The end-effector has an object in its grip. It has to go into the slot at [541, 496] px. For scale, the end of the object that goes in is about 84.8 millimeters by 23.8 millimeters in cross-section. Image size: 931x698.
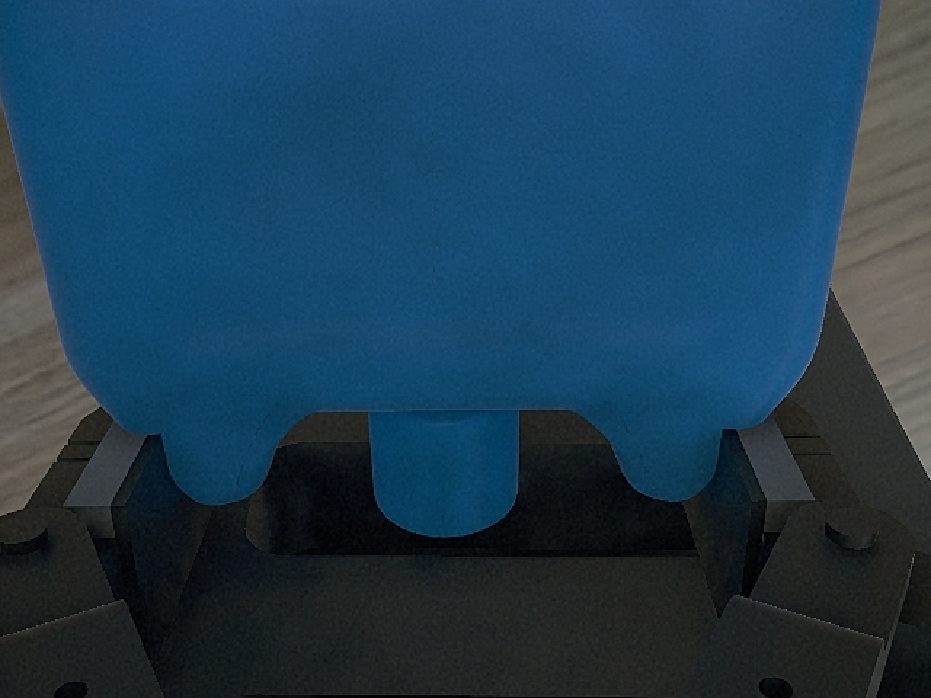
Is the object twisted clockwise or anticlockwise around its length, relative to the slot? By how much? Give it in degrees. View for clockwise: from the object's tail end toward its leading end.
0°

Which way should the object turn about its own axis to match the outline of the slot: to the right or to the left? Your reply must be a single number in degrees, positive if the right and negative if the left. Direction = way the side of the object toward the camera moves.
0

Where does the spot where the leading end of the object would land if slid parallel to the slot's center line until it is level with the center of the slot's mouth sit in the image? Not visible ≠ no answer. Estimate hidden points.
(446, 546)

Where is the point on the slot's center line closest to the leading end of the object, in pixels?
(544, 444)

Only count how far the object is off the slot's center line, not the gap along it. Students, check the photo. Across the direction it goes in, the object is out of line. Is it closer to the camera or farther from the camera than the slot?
Closer

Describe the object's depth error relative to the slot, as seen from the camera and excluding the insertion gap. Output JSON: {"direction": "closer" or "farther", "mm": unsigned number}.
{"direction": "closer", "mm": 10.8}

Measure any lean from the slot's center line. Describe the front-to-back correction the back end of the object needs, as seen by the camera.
Leaning toward the camera

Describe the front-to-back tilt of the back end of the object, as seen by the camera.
Leaning away from the camera

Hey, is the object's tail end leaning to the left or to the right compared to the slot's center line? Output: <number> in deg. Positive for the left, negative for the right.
1

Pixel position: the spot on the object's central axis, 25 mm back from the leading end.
(442, 334)

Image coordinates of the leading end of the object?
(446, 492)

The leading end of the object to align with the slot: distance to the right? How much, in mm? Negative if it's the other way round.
13.5

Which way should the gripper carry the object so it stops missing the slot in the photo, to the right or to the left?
It should carry it to the right.
